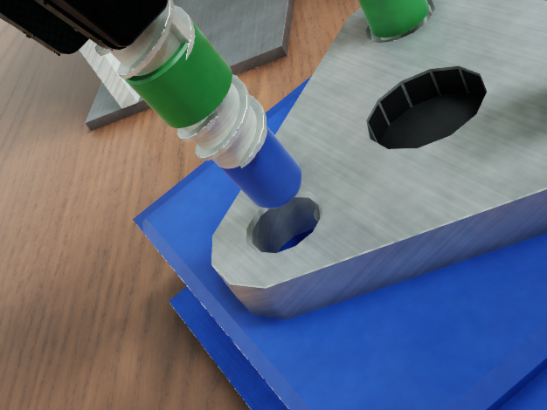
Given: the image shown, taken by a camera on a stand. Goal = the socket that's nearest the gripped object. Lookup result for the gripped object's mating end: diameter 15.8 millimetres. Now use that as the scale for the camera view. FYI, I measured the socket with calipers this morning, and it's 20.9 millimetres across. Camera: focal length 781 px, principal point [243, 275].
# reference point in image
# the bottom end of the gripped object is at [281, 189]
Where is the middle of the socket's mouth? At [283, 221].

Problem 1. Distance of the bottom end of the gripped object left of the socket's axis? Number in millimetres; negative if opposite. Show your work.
Lower end at [281, 189], socket at [283, 221]
Gap along the axis ≈ 10.0 mm
Pushed straight in, it lands at [296, 214]
Its miss has a component of 15.0 px right
Scale that way ≈ 3.6 px/mm
Offset = 15.0 / 3.6 = 4.2 mm
Answer: -4.2
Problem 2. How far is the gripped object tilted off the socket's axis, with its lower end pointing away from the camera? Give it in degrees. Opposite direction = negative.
5
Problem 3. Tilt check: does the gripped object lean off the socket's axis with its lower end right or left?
Right
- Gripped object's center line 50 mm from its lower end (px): [169, 63]
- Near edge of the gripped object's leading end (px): [290, 203]
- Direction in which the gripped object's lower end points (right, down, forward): [0.54, 0.50, 0.68]
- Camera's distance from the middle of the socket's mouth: 21.9 cm
